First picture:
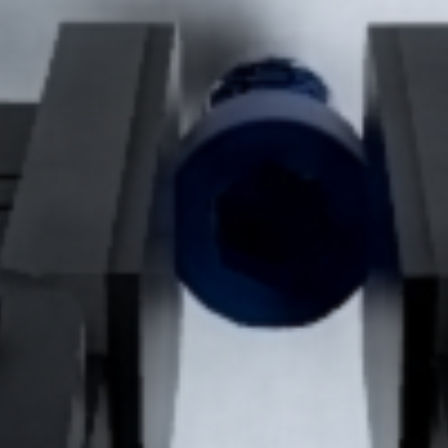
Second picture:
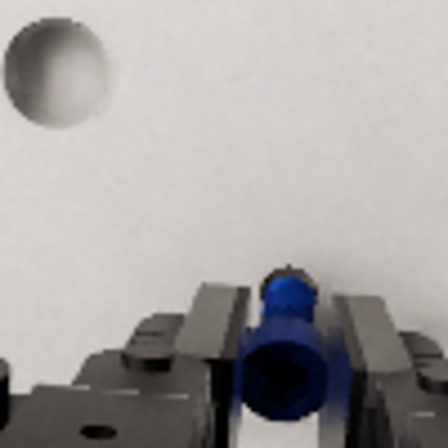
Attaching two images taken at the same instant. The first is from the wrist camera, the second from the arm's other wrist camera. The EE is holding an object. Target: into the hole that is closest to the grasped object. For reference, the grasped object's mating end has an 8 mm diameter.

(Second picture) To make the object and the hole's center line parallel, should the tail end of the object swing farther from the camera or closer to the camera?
closer
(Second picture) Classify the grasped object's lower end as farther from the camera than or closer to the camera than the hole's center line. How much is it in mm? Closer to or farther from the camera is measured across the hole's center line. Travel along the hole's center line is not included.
0 mm
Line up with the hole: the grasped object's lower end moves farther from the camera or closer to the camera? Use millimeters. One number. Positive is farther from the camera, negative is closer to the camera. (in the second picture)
0
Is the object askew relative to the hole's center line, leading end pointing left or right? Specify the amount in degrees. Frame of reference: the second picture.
left, 1 degree
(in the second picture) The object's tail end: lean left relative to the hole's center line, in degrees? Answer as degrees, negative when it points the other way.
-1
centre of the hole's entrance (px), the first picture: (269, 122)
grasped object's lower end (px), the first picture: (268, 118)
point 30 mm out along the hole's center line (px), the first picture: (281, 251)
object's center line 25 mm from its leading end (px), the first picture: (272, 211)
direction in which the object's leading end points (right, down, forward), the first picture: [-0.01, -0.19, 0.98]
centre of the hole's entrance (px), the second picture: (288, 294)
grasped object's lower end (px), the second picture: (288, 298)
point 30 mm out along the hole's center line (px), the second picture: (280, 378)
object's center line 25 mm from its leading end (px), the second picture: (284, 372)
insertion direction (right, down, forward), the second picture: [0.09, -0.30, 0.95]
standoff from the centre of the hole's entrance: 1 mm
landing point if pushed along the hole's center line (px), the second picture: (289, 296)
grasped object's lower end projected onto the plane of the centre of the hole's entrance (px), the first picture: (268, 116)
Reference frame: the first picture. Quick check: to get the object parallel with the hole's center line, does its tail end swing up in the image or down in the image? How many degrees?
down, 2 degrees
